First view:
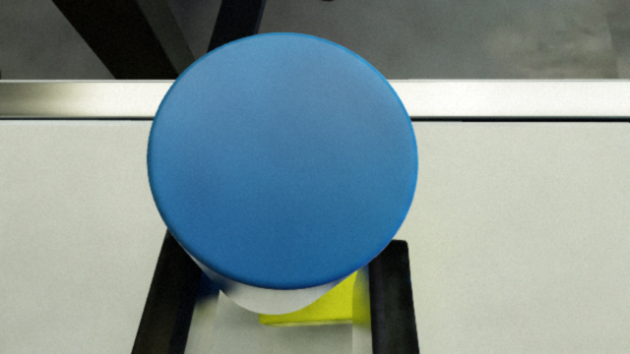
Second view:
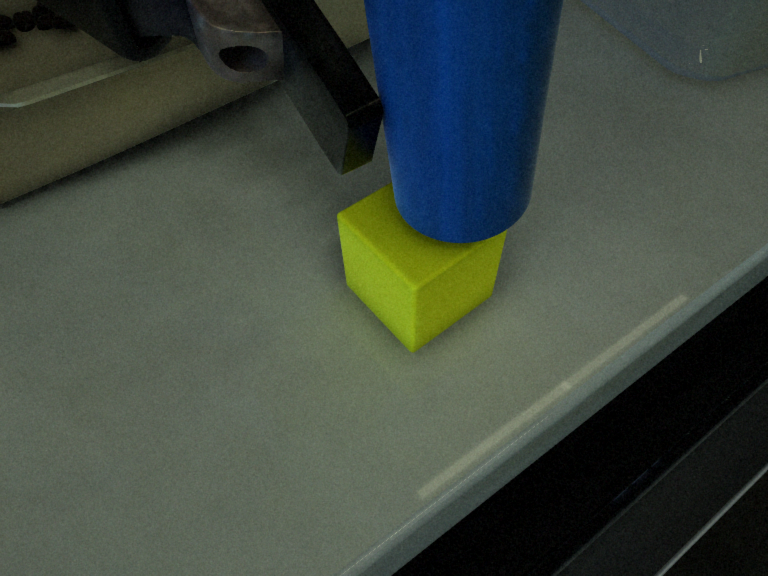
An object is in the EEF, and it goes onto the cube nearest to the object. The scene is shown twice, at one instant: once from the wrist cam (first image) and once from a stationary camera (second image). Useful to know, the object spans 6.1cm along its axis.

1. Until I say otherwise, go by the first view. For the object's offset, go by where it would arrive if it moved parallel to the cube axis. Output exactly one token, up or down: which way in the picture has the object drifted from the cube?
up

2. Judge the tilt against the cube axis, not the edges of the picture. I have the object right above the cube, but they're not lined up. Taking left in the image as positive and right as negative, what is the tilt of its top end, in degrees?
-7°

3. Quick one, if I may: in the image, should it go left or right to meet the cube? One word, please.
right

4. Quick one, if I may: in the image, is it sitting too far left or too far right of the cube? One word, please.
left

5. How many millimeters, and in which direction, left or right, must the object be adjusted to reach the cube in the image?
9.5 mm, right
